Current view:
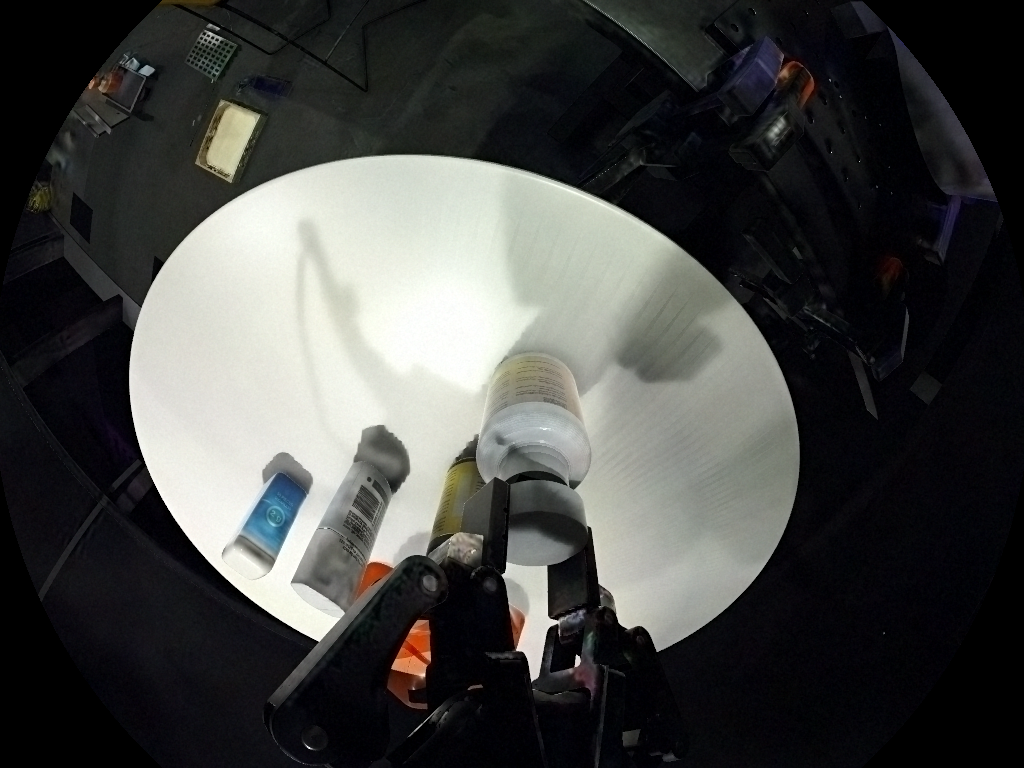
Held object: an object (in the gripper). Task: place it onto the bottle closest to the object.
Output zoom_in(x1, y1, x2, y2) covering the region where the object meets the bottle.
zoom_in(470, 410, 630, 570)
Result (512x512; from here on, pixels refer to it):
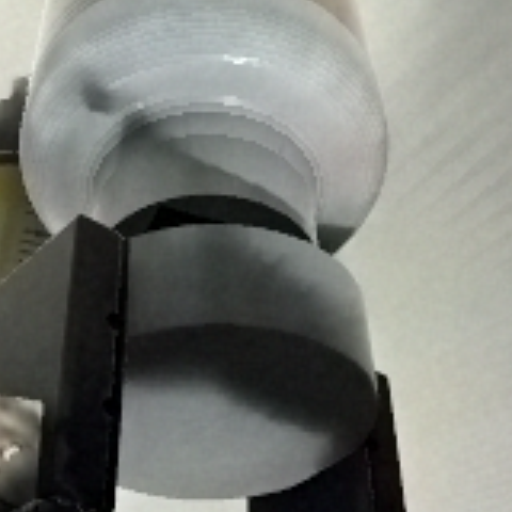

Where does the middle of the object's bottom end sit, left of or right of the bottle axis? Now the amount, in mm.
0.3 mm right

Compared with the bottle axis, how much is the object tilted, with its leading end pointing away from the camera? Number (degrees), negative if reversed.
-4

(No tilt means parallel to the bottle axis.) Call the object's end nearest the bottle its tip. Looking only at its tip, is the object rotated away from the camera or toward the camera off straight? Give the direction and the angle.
Toward the camera, 4°

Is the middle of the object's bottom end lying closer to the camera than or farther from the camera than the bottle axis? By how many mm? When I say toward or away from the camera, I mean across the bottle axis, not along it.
3.4 mm closer

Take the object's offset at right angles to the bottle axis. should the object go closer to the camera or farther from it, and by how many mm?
farther from the camera, 3.4 mm

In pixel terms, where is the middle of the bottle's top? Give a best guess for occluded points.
(205, 277)

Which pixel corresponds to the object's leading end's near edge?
(208, 224)

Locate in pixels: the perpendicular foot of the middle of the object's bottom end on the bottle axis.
(206, 345)

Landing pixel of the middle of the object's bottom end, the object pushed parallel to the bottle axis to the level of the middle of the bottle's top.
(208, 259)

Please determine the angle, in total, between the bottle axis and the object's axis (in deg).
4
